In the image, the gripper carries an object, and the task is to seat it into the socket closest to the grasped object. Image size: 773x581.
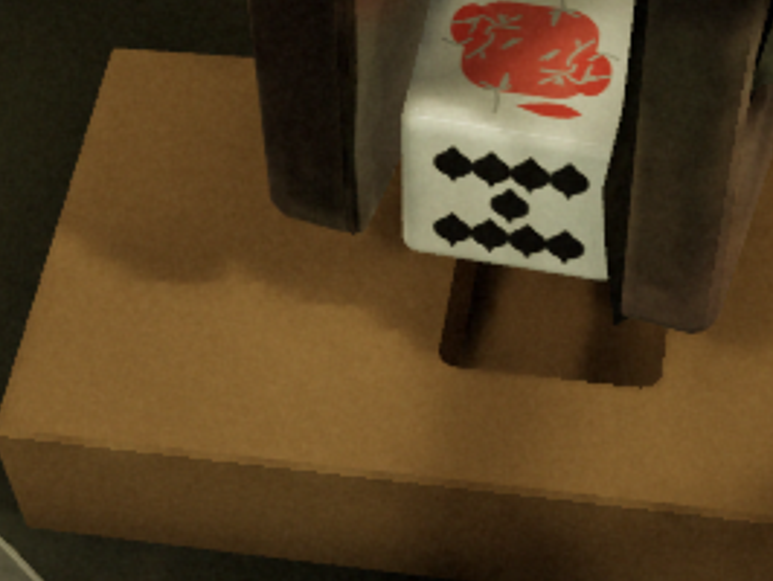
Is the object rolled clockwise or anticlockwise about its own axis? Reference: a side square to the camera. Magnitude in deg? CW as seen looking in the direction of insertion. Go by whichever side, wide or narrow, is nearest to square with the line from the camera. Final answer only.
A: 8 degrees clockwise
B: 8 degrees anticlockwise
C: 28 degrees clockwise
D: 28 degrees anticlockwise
A

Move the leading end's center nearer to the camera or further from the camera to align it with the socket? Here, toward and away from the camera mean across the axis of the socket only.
Further

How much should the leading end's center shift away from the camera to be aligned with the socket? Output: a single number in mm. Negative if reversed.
1.6

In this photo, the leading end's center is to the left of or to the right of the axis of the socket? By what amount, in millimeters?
2.0 mm left

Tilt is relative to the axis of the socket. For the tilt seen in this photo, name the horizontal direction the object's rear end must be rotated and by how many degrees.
Left, 5°

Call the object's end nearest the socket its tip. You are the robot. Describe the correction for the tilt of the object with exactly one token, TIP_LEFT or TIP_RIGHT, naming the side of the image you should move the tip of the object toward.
TIP_RIGHT

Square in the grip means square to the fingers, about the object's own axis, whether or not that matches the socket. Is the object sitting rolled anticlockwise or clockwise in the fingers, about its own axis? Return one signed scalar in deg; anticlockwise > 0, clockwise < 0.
10

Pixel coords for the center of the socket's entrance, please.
[561, 285]

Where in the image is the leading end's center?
[524, 188]

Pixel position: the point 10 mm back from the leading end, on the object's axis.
[526, 101]

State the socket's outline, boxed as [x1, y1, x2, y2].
[435, 189, 682, 389]

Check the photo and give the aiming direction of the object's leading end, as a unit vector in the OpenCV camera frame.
[0.09, 0.69, 0.72]

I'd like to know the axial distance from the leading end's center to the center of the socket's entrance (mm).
15.0

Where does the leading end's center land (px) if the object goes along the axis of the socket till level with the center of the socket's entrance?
[536, 304]
